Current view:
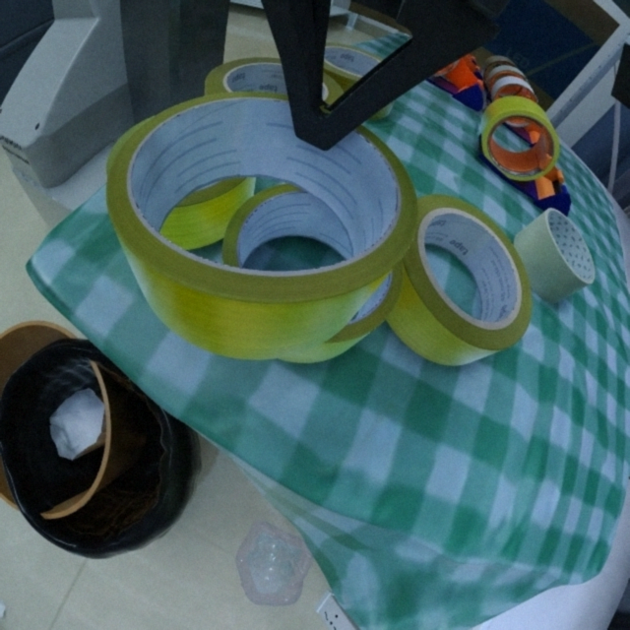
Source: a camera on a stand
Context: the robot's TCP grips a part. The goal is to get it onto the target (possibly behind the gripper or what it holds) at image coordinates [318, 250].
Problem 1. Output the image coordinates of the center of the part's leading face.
(255, 243)
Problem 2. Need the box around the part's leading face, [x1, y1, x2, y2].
[137, 167, 369, 359]
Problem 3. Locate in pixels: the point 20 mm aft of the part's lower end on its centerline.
(261, 206)
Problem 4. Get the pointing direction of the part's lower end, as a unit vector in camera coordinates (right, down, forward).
[-0.24, 0.41, 0.88]
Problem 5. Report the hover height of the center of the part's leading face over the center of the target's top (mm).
21
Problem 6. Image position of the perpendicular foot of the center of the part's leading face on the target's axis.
(331, 223)
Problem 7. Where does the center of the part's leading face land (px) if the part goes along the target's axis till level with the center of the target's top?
(252, 270)
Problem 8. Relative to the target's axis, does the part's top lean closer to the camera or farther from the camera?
Farther
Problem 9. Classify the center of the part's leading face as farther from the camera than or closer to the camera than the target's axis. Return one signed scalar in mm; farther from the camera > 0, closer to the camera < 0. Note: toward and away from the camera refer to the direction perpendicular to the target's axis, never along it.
-21
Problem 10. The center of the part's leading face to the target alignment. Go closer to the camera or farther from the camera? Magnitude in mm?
21 mm farther
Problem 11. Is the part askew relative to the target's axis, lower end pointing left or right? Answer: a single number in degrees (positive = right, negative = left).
+1
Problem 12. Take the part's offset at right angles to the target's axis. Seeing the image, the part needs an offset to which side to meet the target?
The right
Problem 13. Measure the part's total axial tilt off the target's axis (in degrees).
4
